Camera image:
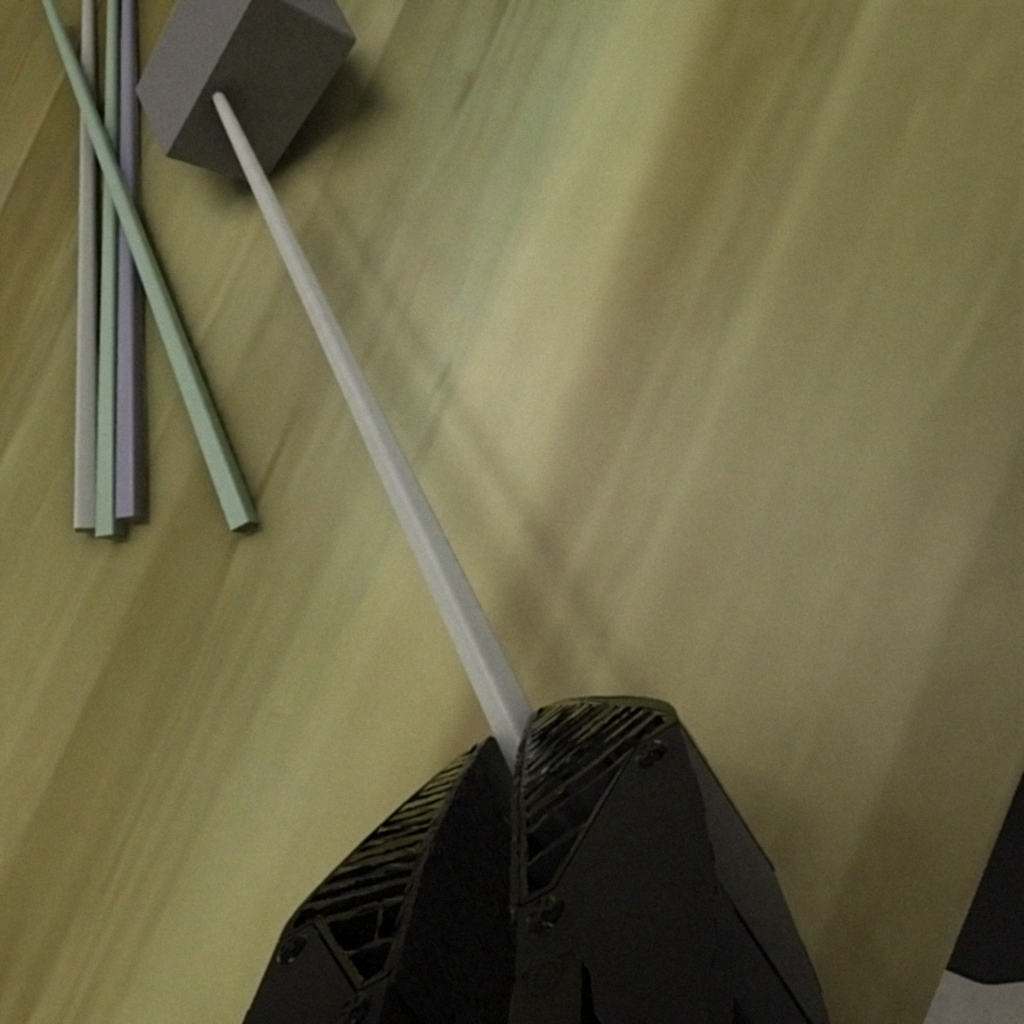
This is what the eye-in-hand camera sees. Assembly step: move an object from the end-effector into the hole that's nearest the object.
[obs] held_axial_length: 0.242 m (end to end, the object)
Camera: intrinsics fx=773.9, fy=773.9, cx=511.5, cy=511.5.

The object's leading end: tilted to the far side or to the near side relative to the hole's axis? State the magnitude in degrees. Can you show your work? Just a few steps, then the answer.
If it were straight, the object would be seen about 42° from end-on
It's seen about 32° from end-on
Its rear end leans 42 - 32 = 10° to the near side, so its leading end points to the far side
Answer: far side, 10°

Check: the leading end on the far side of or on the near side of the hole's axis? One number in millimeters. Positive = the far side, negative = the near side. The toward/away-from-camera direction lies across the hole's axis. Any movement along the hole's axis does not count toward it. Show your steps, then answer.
Leading end at x=218, y=96, hole at x=219, y=101
Gap along the axis ≈ 1.4 mm
Pushed straight in, it lands at x=216, y=93
Its miss has a component of 8.8 px to the near side
Scale that way ≈ 2.74 px/mm
Offset = 8.8 / 2.74 = 3.2 mm
Answer: -3.2
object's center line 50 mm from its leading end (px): x=265, y=195
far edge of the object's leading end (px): x=221, y=102
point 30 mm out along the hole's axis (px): x=252, y=171
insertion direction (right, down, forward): [-0.44, -0.86, 0.26]
